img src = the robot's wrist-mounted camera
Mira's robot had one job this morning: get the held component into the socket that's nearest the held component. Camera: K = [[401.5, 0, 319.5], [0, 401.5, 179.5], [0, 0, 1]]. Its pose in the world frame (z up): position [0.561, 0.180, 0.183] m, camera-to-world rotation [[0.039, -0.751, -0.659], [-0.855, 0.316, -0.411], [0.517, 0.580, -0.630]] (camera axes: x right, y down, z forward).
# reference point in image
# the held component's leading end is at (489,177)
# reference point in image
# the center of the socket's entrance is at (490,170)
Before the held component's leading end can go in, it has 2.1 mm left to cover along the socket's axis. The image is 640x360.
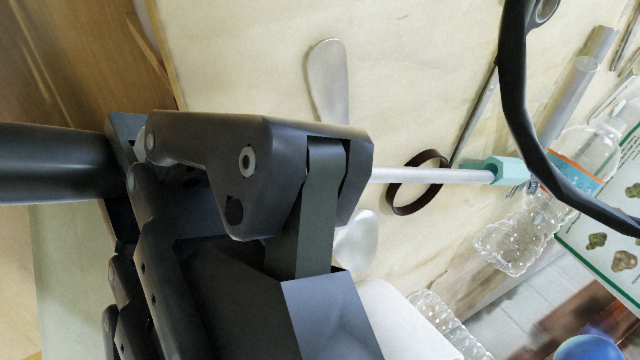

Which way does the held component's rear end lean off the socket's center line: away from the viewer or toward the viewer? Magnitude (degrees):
away, 0.9°
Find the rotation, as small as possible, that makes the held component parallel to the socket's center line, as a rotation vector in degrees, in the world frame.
[1, 0, -1]
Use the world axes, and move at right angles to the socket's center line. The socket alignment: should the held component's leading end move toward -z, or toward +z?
-z
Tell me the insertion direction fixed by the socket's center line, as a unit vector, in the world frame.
[-0.40, -0.92, 0.00]
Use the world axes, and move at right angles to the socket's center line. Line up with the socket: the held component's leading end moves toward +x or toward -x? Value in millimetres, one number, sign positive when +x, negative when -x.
4.2
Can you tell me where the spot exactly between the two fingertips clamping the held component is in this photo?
(128,153)
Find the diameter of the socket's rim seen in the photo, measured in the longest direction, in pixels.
15 px
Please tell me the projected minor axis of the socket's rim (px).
14 px
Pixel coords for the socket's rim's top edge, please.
(491,162)
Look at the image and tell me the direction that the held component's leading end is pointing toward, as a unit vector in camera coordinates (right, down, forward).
[0.78, 0.01, 0.63]
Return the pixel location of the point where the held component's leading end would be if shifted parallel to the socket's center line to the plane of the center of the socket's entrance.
(490,177)
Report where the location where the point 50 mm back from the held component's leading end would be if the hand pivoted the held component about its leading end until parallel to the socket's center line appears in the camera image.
(454,176)
